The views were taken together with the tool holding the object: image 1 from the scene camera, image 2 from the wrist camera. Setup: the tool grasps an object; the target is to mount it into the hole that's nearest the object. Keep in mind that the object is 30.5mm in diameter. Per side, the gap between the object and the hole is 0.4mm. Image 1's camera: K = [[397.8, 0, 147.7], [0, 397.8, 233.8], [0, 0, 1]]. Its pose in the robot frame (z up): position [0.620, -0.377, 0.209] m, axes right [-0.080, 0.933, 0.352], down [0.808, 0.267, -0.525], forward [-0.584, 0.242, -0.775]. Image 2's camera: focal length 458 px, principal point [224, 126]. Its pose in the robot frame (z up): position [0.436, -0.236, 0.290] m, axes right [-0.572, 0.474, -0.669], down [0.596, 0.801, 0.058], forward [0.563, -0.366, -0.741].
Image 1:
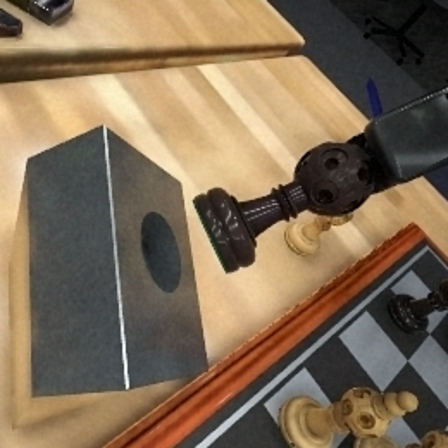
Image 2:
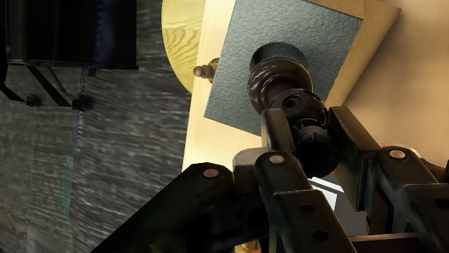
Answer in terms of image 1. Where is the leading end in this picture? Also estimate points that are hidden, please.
[209, 236]
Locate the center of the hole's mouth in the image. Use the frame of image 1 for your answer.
[162, 251]
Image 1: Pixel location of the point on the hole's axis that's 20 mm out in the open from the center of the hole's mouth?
[212, 239]
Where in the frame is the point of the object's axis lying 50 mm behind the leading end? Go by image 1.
[345, 174]
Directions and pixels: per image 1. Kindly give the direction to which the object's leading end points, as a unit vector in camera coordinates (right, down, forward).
[-0.89, 0.42, 0.17]
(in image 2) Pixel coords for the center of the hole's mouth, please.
[278, 69]
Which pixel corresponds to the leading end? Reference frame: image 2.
[277, 84]
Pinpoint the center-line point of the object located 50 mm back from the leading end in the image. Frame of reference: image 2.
[298, 125]
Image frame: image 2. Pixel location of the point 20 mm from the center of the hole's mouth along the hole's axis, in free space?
[273, 88]
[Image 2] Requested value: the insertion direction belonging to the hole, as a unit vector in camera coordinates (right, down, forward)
[0.22, -0.55, 0.81]
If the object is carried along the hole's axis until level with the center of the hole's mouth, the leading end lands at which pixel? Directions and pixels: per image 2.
[282, 67]
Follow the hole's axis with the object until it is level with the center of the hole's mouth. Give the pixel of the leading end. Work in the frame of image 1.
[163, 248]
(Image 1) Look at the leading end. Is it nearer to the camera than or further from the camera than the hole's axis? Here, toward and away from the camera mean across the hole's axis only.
Further
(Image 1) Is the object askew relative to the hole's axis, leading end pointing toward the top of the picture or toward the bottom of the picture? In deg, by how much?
Down, 10 deg
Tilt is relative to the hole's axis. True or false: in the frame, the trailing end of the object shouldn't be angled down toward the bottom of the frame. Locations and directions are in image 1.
False
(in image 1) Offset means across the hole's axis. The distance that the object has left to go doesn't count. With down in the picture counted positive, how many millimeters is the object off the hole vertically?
-1.2 mm
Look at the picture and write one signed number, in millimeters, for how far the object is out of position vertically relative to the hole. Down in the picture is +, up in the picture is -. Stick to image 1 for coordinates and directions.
-1.2 mm
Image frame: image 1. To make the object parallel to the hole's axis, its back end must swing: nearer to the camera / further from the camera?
Nearer
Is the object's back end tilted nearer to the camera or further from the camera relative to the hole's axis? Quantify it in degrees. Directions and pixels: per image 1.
Further, 16 deg
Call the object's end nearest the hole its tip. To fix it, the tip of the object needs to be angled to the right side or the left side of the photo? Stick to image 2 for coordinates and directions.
It needs to be angled to the right side.
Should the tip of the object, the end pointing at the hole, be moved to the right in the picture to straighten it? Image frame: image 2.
Yes
